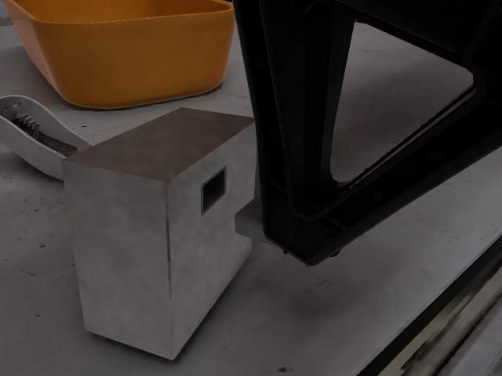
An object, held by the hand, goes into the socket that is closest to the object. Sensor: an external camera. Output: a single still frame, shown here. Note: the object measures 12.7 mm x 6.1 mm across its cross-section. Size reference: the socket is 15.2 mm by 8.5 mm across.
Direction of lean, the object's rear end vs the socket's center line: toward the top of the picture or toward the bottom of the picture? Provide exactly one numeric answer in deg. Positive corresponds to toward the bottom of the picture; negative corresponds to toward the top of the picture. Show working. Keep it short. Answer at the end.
Leading end at (246, 213)
10 mm back along its center line: (277, 222)
If it were straight, that would be at (279, 220)
The difference has a component of 2.8 px toward the bottom of the picture
At about 3.58 px/mm, that's 2.8 / 3.58 = 0.8 mm
Its rear end leans asin(0.8 / 10) = 5° that way, so its leading end points toward the top of the picture
Answer: 5
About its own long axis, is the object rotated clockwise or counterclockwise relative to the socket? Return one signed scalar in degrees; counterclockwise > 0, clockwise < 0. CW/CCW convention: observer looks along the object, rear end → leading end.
6
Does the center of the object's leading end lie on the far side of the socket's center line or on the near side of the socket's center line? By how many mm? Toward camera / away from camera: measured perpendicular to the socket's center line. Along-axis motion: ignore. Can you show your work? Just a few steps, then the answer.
Leading end at (246, 213), socket at (214, 189)
Gap along the axis ≈ 14.4 mm
Pushed straight in, it lands at (202, 203)
Its miss has a component of 8.9 px to the near side
Scale that way ≈ 1.3 px/mm
Offset = 8.9 / 1.3 = 6.8 mm
Answer: 6.8 mm to the near side
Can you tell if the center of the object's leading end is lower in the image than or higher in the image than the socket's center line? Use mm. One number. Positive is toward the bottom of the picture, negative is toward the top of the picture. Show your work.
Leading end at (246, 213), socket at (214, 189)
Gap along the axis ≈ 14.4 mm
Pushed straight in, it lands at (202, 203)
Its miss has a component of 16.1 px toward the bottom of the picture
Scale that way ≈ 3.27 px/mm
Offset = 16.1 / 3.27 = 4.9 mm
Answer: 4.9
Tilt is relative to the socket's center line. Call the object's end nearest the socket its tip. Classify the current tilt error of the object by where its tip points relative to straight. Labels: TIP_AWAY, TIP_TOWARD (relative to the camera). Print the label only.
TIP_AWAY
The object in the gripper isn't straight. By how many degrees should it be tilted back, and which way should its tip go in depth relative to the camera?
10°, tip toward the camera
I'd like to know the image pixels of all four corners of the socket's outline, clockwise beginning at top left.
(203, 186), (224, 168), (223, 192), (203, 211)
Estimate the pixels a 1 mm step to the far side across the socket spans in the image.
1.2
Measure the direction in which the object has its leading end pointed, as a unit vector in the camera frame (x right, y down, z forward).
[-0.85, -0.24, 0.47]
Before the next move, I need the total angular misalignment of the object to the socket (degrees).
11
